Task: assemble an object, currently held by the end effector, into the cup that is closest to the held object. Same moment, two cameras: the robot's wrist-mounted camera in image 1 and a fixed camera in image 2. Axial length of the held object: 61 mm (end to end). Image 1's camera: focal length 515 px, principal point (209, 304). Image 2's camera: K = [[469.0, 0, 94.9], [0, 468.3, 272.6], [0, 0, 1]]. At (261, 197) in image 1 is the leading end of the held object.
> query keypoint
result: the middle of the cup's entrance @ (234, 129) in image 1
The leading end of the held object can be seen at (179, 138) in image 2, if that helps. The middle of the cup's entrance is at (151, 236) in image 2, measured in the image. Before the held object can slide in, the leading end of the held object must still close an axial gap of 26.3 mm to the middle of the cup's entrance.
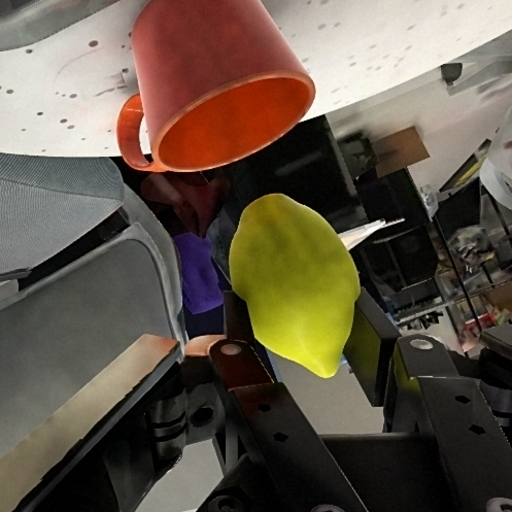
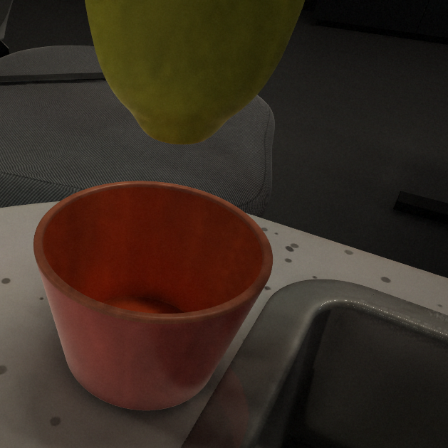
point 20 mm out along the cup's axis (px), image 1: (255, 183)
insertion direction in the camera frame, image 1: [-0.35, -0.93, 0.11]
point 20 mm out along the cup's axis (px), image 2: (159, 161)
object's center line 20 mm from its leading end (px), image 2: (186, 31)
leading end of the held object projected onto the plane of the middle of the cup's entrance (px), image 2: (165, 242)
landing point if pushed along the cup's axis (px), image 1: (233, 125)
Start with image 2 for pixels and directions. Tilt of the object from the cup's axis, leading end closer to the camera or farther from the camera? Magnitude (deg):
closer, 2 degrees
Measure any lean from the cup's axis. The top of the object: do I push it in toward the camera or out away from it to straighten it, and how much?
In toward the camera, 2 degrees
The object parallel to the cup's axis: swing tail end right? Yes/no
yes
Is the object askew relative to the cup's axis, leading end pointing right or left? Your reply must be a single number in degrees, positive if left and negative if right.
-3
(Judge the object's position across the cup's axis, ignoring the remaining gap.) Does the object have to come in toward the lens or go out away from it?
out
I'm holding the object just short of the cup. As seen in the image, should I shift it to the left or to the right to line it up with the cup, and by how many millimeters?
To the left, 3 mm
